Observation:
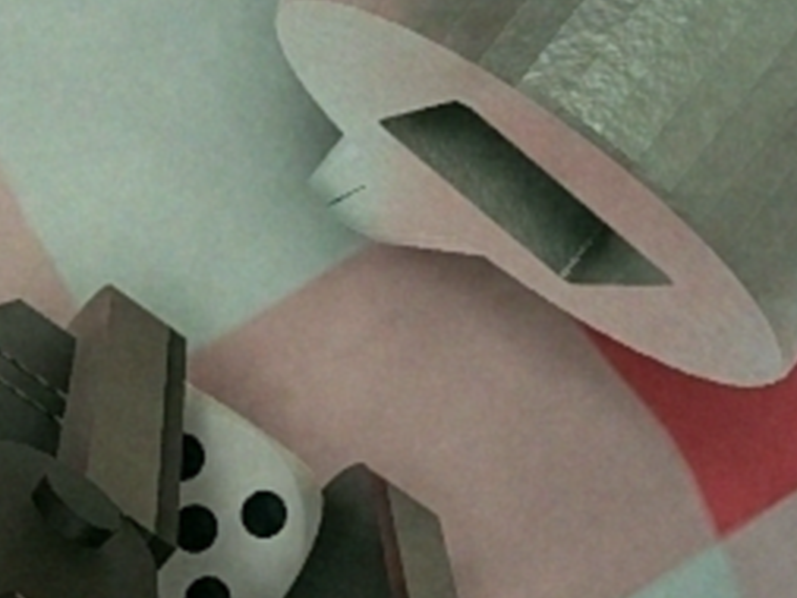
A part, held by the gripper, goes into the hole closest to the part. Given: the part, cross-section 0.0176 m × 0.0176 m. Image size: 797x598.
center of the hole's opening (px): (518, 198)
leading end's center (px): (227, 424)
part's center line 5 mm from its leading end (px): (190, 479)
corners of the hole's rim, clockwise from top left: (374, 120), (460, 98), (679, 285), (568, 285)
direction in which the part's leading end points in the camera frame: [0.55, -0.83, 0.06]
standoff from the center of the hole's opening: 0.0236 m
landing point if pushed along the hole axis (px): (419, 179)

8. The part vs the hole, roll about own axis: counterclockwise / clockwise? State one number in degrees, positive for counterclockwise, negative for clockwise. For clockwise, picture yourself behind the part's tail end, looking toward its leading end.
-1

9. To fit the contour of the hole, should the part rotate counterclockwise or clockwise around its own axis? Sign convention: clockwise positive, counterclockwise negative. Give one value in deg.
-1

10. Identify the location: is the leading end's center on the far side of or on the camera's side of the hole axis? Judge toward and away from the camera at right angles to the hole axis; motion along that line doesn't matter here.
far side

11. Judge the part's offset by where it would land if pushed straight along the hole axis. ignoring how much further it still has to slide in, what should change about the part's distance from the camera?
make it closer

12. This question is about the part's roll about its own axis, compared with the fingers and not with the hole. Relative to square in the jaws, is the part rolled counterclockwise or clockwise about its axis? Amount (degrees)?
counterclockwise, 1 degree

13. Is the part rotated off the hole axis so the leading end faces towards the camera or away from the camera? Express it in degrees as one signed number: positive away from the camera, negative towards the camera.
3

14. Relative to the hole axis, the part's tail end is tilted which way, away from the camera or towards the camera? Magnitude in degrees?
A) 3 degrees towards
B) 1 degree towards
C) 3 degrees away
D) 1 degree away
A

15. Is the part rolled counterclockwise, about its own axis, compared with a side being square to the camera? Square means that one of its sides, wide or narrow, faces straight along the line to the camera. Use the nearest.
no

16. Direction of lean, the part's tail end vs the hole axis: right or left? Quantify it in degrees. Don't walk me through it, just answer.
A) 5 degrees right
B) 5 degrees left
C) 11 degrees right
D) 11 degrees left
A

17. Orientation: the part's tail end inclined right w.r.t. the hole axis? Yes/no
yes

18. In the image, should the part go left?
No
